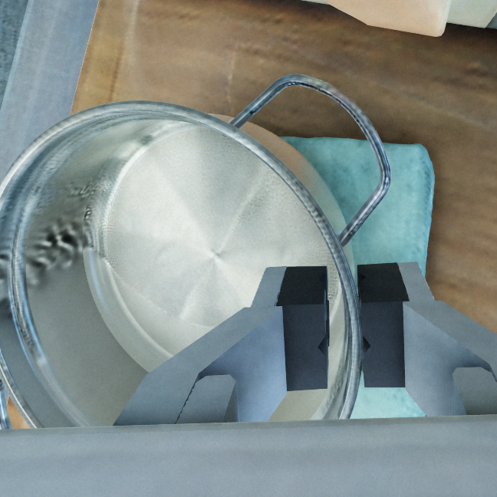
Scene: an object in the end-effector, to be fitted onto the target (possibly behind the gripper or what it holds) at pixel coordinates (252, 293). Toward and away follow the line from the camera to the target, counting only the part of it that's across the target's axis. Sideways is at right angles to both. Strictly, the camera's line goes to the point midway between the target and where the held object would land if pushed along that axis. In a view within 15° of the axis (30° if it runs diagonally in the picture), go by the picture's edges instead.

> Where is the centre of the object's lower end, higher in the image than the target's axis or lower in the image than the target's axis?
higher
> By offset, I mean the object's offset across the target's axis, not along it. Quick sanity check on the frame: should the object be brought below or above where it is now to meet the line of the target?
Below
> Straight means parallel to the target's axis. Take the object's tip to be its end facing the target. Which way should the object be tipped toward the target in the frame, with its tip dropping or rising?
dropping
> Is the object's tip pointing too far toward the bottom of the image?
No
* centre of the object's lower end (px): (217, 252)
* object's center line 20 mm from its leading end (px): (176, 290)
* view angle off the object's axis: 39.4 degrees
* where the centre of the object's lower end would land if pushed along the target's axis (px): (232, 243)
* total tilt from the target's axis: 7.5 degrees
